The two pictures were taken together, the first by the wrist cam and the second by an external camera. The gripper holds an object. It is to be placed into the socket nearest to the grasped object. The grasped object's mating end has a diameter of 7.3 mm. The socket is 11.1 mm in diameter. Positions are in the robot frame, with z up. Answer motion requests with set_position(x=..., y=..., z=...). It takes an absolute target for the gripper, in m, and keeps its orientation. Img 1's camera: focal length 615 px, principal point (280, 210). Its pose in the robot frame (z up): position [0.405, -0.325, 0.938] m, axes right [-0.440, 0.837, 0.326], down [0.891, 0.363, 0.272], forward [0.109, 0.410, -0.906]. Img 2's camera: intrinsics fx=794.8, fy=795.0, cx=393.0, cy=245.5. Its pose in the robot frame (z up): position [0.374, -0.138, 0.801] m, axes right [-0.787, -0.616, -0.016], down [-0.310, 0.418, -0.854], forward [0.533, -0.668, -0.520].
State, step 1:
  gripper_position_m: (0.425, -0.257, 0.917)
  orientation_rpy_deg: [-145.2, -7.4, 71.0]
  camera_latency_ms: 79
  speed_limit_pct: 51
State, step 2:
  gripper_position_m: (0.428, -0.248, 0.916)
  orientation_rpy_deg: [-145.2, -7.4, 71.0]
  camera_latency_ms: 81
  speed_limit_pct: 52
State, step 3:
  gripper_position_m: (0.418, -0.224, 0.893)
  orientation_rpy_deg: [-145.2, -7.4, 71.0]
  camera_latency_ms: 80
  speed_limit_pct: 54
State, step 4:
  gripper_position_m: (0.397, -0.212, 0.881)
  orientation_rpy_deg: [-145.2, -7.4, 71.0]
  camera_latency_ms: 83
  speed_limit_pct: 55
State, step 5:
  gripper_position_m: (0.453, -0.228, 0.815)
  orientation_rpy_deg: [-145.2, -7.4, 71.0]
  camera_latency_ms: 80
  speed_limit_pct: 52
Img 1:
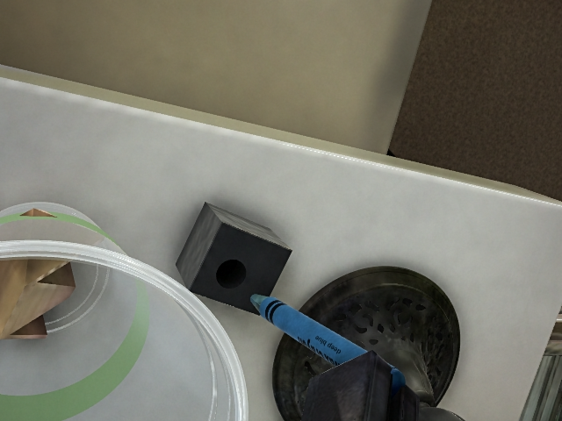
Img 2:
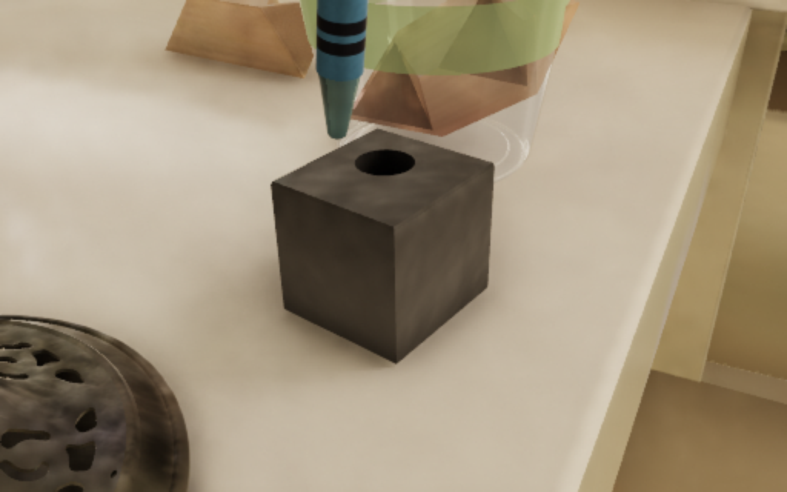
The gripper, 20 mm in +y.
set_position(x=0.453, y=-0.208, z=0.815)
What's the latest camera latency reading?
80 ms
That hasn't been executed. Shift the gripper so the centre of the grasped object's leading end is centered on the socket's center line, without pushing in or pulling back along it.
set_position(x=0.450, y=-0.237, z=0.815)
